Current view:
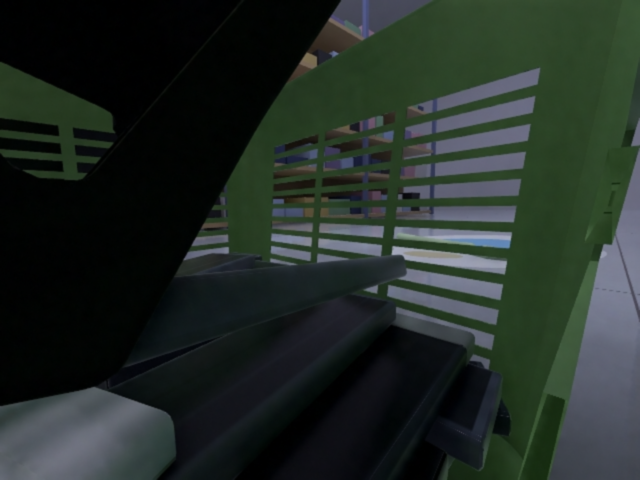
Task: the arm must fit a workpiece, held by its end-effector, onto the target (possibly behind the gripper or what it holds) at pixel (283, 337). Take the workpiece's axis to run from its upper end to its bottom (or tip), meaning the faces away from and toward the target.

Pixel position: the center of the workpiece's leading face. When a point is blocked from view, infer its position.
[292, 300]
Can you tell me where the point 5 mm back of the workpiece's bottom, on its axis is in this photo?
[289, 280]
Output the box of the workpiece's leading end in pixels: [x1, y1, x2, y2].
[5, 276, 408, 387]
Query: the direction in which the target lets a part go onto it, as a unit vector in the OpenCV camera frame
[0.02, 0.99, 0.13]
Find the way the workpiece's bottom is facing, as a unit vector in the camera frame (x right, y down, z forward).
[0.14, 0.98, -0.11]
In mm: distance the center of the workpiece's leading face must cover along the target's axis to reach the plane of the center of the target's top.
12.0 mm
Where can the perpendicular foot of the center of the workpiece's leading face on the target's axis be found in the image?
[281, 294]
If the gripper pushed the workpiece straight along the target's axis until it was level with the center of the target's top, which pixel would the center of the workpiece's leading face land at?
[293, 345]
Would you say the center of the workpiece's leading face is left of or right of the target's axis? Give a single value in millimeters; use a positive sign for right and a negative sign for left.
2.7
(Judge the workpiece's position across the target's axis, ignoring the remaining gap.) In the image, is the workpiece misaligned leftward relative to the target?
No
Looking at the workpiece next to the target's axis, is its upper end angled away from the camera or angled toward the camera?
away
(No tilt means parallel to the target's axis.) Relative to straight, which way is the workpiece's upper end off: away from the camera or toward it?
Its upper end is off away from the camera.
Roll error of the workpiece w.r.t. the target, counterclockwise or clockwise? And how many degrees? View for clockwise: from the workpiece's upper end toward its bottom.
counterclockwise, 2.1°
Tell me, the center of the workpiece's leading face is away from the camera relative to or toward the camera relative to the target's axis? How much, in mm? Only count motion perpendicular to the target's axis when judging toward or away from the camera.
toward, 4.9 mm
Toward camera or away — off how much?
4.9 mm toward the camera.
